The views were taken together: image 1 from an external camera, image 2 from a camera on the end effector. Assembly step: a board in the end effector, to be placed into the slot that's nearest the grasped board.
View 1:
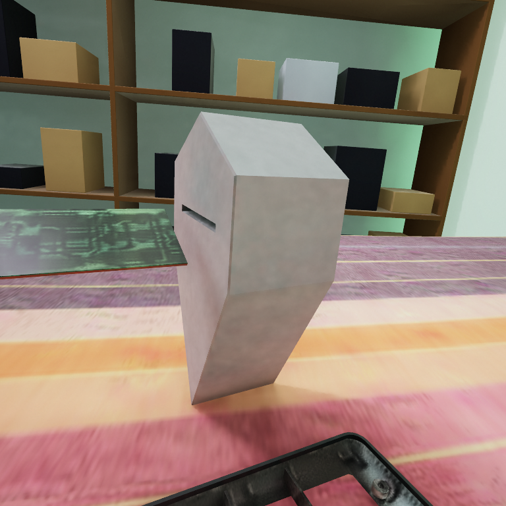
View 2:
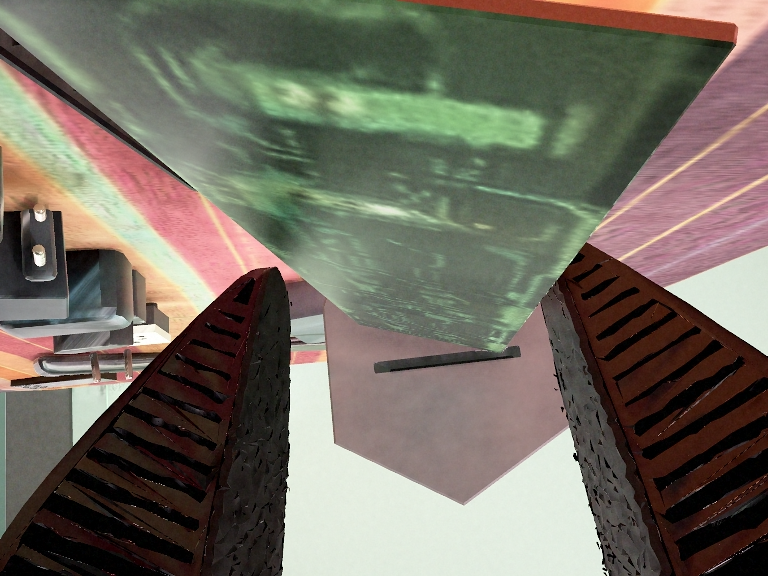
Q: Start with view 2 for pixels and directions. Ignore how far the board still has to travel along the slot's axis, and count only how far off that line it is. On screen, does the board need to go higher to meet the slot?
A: No

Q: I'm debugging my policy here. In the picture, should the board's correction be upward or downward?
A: Downward

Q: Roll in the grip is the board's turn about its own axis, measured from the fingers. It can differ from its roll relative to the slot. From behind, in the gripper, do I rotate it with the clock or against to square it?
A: against

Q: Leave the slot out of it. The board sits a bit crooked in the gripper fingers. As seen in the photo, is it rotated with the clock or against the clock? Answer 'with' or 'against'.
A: with

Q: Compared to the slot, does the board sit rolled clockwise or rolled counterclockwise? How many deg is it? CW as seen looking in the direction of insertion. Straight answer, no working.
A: 18° clockwise

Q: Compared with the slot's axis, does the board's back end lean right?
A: yes
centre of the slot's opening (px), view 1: (196, 216)
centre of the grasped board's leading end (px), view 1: (174, 234)
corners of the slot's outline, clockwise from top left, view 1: (182, 204), (215, 223), (215, 232), (181, 211)
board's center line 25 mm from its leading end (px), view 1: (106, 236)
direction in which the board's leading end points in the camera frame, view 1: [0.90, -0.06, 0.44]
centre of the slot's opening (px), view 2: (446, 359)
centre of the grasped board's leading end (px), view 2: (429, 336)
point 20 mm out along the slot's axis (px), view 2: (442, 354)
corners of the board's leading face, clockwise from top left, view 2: (359, 320), (502, 349), (501, 353), (358, 324)
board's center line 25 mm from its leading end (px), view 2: (424, 325)
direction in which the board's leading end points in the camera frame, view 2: [0.12, 0.18, 0.98]
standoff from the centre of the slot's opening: 10.0 mm
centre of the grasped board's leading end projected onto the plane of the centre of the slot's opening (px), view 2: (431, 340)
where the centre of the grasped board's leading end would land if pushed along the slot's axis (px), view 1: (199, 233)

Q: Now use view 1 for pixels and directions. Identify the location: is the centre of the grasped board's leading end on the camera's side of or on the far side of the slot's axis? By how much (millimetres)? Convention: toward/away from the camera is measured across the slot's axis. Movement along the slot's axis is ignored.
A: 2.0 mm to the camera's side

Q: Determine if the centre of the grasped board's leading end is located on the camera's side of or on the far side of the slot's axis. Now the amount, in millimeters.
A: 2.0 mm to the camera's side
